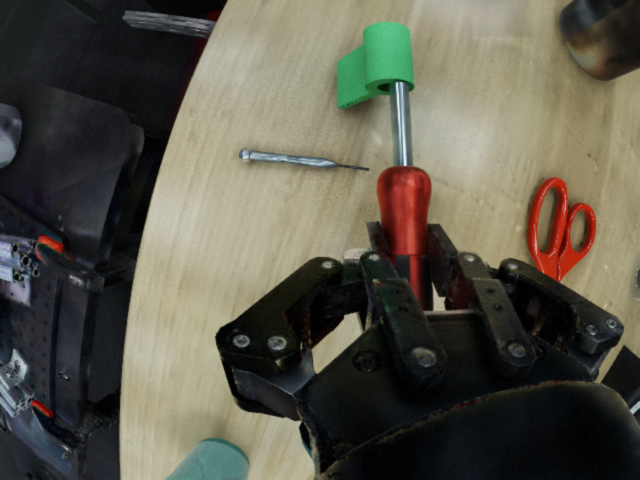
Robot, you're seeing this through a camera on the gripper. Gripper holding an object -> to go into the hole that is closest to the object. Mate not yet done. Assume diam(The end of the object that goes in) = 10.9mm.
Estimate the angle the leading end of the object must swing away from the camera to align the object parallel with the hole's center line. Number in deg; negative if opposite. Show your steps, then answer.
If it were straight, the object would be seen about 69° from end-on
It's seen about 62° from end-on
Its rear end leans 69 - 62 = 7° nearer to the camera, so its leading end points further from the camera
Answer: -7
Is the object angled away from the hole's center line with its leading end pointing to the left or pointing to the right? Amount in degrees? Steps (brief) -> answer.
Leading end at (398, 85)
50 mm back along its center line: (403, 172)
If it were straight, that would be at (401, 173)
The difference has a component of 2.0 px to the right
At about 1.88 px/mm, that's 2.0 / 1.88 = 1.1 mm
Its rear end leans asin(1.1 / 50) = 1° that way, so its leading end points to the left
Answer: Left, 1 deg
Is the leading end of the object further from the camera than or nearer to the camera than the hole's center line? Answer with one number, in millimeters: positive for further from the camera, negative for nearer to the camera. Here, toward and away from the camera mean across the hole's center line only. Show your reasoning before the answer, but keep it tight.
Leading end at (398, 85), hole at (389, 87)
Gap along the axis ≈ 1.6 mm
Pushed straight in, it lands at (398, 83)
Its miss has a component of 4.0 px nearer to the camera
Scale that way ≈ 0.61 px/mm
Offset = 4.0 / 0.61 = 6.6 mm
Answer: -6.6
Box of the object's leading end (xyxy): [389, 81, 408, 90]
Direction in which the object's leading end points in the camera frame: [0.00, -1.00, 0.02]
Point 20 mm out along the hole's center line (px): (391, 120)
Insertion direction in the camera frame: [0.00, -0.99, -0.10]
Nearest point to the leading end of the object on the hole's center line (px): (389, 90)
